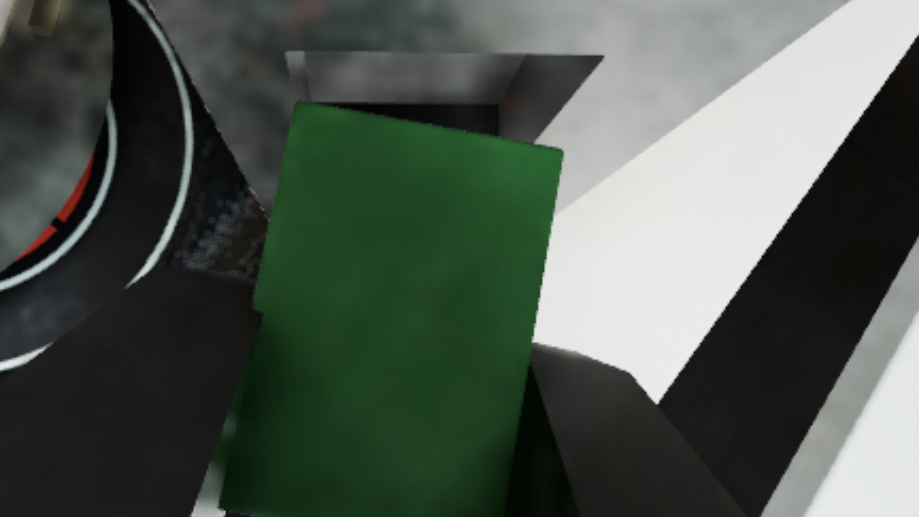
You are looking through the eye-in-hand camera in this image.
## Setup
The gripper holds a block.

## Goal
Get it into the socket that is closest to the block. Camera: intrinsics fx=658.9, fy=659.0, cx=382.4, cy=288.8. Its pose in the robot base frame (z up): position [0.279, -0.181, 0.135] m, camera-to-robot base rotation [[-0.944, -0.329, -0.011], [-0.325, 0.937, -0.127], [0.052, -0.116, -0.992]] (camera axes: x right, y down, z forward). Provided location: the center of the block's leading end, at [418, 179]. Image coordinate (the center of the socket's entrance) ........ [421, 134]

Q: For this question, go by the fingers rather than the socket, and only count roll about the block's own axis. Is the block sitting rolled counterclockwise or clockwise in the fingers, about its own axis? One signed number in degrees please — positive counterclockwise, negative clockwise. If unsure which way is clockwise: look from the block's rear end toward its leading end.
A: 7
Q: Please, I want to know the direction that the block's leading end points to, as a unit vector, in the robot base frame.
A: [0.14, -0.99, 0.02]
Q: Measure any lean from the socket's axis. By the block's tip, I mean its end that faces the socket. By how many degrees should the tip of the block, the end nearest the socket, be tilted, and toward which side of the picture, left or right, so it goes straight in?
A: 12° to the left
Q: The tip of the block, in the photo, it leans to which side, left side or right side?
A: right
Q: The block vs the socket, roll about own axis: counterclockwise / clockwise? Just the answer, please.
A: Counterclockwise
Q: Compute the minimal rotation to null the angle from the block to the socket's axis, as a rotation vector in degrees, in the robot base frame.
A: [1, 0, 11]
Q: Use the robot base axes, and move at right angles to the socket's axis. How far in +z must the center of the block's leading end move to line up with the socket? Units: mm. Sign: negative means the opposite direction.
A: 0.3
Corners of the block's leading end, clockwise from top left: [294, 97], [566, 147], [495, 229], [329, 198]
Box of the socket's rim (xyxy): [284, 50, 606, 183]
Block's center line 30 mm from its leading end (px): [372, 424]
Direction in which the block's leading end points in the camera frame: [0.19, -0.98, 0.10]
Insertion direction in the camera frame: [-0.01, -0.99, 0.12]
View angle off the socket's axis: 70 degrees
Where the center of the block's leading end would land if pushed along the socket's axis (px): [418, 135]
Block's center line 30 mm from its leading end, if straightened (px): [423, 429]
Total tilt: 12 degrees
